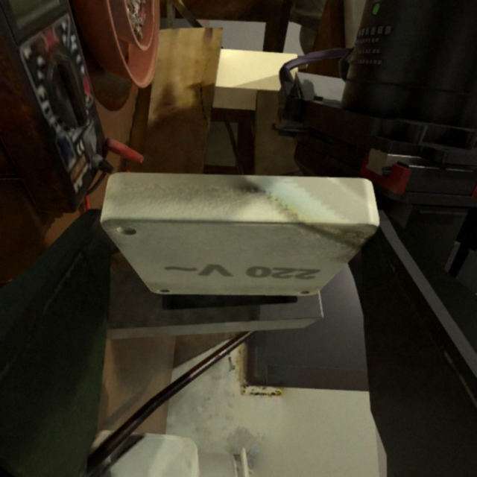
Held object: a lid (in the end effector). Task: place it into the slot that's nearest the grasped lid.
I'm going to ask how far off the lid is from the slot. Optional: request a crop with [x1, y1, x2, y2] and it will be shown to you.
[90, 160, 330, 400]
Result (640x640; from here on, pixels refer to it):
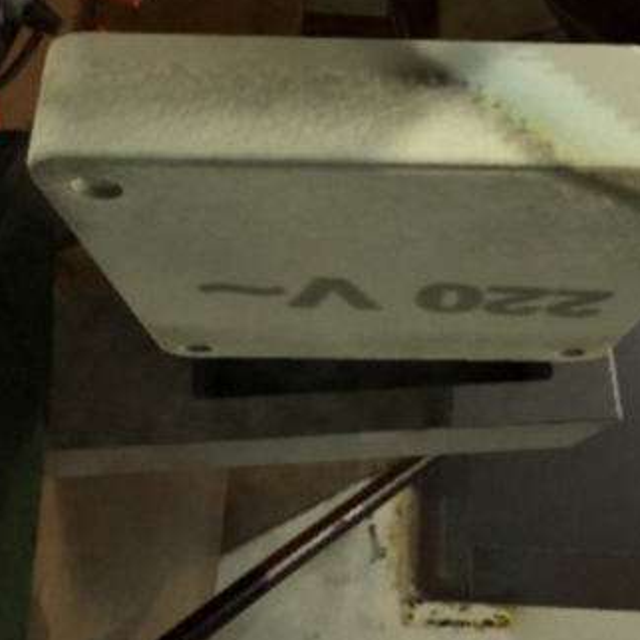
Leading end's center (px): (385, 320)
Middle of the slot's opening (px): (372, 350)
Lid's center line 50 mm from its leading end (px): (396, 212)
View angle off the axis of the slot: 12°
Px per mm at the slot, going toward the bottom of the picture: 4.3
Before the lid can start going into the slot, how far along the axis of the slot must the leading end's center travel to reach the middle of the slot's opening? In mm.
Unclear from nearly end-on: probably 30 to 52 mm. A look from the side would help.
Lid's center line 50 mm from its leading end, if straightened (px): (394, 229)
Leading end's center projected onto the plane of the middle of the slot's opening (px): (381, 365)
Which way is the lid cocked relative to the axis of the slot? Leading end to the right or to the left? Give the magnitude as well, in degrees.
0°
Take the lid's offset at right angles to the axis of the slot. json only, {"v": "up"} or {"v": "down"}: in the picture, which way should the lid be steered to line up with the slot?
{"v": "up"}
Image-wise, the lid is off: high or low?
Low
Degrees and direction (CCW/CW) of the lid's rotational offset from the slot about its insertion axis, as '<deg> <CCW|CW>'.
4 CW
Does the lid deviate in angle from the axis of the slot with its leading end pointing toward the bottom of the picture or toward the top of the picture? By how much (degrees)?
Down, 3°
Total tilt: 3°
